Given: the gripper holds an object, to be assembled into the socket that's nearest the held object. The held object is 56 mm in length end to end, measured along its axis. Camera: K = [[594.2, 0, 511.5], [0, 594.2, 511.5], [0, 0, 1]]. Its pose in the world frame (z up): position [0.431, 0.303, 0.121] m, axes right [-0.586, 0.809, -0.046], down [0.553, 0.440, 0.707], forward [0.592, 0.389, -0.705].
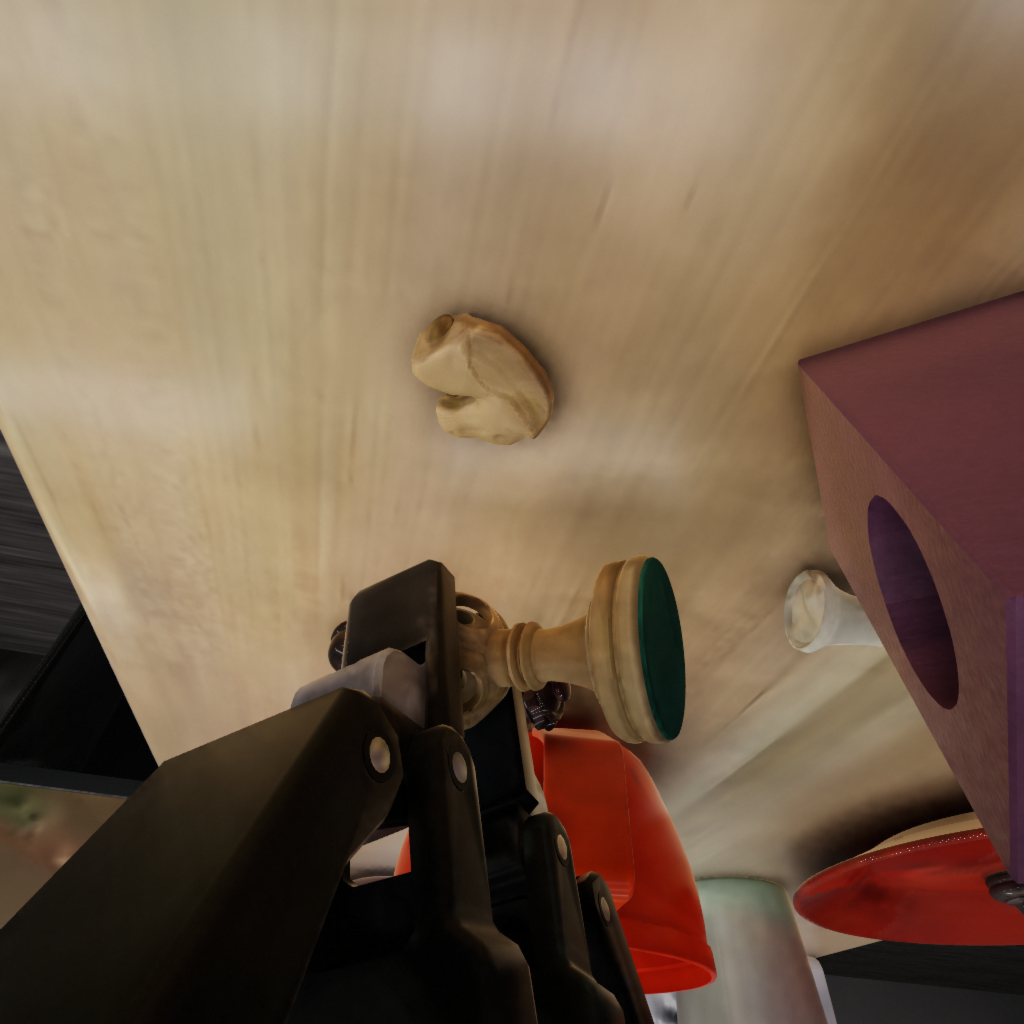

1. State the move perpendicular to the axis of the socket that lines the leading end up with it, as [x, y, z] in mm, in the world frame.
[3.4, 5.6, -4.8]
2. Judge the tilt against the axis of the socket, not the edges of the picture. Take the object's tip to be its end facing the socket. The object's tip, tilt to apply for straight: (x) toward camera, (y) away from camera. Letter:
y
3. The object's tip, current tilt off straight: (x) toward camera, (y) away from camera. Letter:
x
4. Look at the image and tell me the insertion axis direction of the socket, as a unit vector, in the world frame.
[-0.86, 0.51, 0.00]
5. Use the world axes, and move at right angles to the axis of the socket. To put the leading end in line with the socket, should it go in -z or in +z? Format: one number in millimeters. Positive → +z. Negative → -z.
-5
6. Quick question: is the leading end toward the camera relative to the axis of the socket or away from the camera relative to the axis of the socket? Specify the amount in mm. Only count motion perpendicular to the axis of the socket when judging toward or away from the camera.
8 mm toward
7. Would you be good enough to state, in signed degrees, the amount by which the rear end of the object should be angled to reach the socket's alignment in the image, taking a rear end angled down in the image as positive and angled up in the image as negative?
+6°
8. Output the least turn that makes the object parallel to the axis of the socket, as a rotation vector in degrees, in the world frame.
[-4, -7, -2]
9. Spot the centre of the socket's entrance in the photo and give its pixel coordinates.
(907, 598)
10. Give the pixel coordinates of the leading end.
(666, 645)
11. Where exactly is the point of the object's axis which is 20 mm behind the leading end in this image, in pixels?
(558, 652)
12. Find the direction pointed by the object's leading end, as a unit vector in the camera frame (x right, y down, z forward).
[0.89, -0.16, -0.44]
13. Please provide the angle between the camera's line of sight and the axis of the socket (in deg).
77
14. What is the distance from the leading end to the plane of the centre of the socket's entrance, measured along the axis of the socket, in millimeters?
38
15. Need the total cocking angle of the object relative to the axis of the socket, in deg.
9
